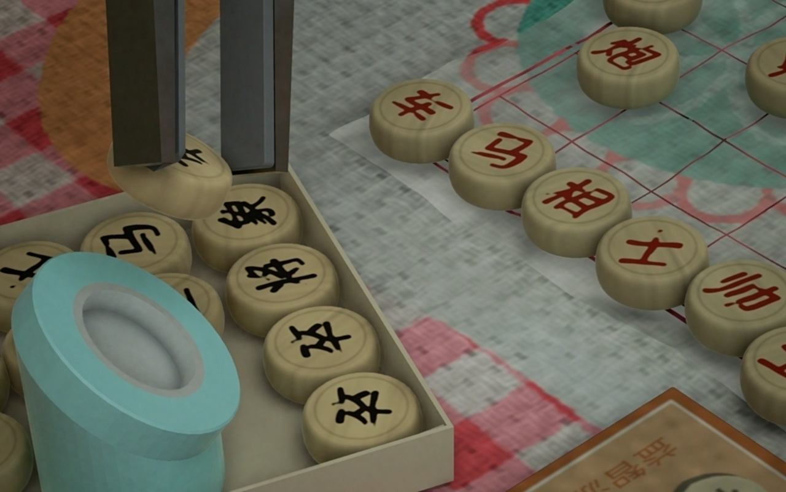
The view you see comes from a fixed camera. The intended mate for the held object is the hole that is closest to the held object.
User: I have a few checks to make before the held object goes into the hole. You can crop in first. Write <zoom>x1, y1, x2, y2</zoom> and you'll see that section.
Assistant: <zoom>0, 50, 380, 430</zoom>
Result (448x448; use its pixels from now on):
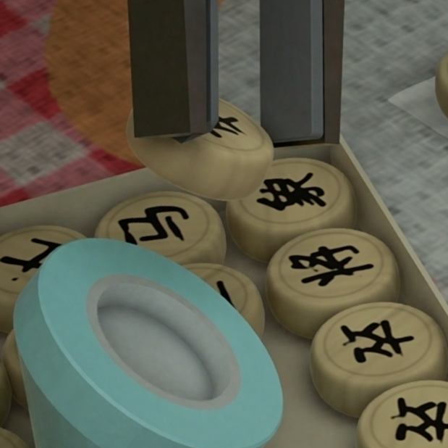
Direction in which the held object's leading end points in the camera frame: [-0.43, 0.83, 0.35]
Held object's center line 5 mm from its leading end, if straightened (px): [201, 148]

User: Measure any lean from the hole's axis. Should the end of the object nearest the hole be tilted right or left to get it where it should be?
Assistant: left

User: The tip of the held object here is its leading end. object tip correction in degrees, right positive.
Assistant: -11.0

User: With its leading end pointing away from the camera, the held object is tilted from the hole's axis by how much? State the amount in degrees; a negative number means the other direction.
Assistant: -6.7

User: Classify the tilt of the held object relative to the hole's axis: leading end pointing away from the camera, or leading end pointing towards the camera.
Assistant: Towards

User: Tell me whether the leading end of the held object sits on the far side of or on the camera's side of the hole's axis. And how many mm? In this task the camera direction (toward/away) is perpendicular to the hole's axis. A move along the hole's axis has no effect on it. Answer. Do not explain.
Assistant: Far side, 11 mm

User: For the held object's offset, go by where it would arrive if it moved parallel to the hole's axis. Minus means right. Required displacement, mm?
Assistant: -17 mm

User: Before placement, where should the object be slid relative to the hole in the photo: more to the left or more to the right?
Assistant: It should be slid more to the right.
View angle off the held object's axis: 68.1°
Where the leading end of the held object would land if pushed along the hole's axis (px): [112, 263]
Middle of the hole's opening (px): [164, 341]
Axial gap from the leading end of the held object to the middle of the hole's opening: 28 mm
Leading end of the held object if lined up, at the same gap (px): [241, 244]
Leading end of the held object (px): [187, 166]
